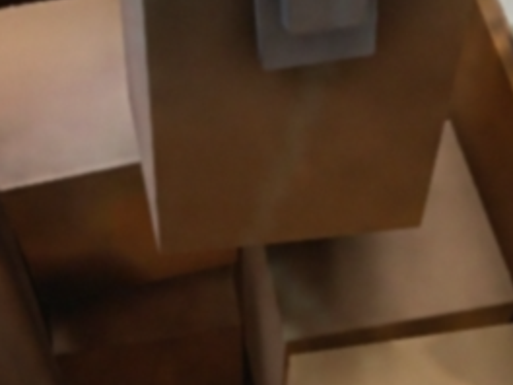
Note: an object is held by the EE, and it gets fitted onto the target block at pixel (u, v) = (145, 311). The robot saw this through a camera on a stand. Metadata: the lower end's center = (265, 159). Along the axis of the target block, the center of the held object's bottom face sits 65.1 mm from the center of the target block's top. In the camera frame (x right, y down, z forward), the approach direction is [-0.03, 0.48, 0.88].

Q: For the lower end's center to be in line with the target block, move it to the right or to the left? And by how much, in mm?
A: left, 34.3 mm
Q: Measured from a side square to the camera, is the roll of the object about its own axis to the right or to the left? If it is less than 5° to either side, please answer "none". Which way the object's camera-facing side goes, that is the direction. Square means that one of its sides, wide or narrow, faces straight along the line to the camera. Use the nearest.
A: right
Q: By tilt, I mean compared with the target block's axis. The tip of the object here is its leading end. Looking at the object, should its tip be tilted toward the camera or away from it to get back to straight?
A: away
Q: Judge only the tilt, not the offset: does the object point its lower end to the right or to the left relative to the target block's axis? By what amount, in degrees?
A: left, 5°
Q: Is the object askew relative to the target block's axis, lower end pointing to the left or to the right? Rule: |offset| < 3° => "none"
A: left
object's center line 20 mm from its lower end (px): (271, 82)
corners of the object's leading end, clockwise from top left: (127, 96), (348, 84), (422, 231), (159, 256)
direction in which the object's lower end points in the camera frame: [-0.08, 0.69, 0.72]
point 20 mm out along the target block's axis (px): (137, 275)
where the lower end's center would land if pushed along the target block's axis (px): (262, 300)
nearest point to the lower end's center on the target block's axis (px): (114, 171)
